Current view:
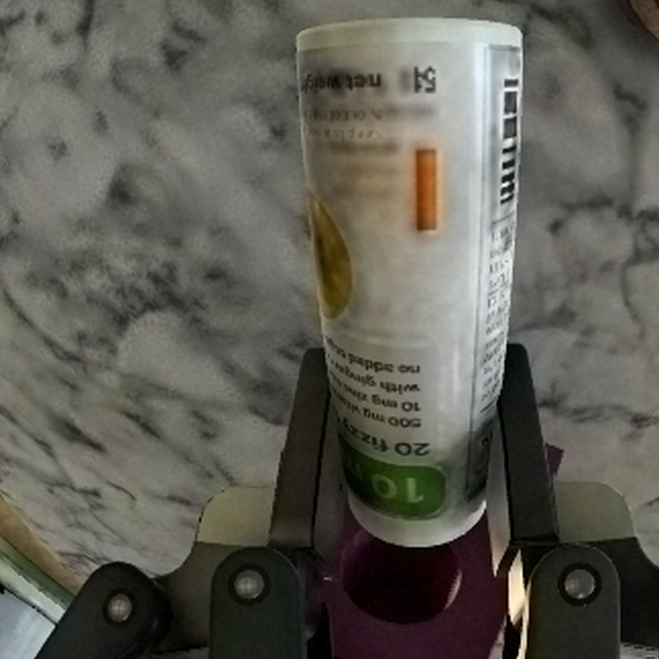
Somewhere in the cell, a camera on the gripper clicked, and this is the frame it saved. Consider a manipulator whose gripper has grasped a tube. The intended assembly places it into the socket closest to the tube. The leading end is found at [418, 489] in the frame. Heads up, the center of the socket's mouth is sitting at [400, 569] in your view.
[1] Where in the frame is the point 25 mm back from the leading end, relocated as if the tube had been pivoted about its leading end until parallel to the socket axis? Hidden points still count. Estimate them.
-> [441, 396]
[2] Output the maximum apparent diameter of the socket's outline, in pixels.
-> 122
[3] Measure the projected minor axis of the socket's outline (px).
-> 101
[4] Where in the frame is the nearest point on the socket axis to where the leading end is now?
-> [421, 490]
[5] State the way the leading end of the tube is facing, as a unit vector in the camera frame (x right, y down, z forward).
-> [0.02, 0.84, 0.54]
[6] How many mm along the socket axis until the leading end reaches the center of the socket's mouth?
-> 32.1 mm
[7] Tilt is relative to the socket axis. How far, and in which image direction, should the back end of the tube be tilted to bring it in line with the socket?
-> 10° to the right
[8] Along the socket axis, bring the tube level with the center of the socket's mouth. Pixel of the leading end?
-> [397, 568]
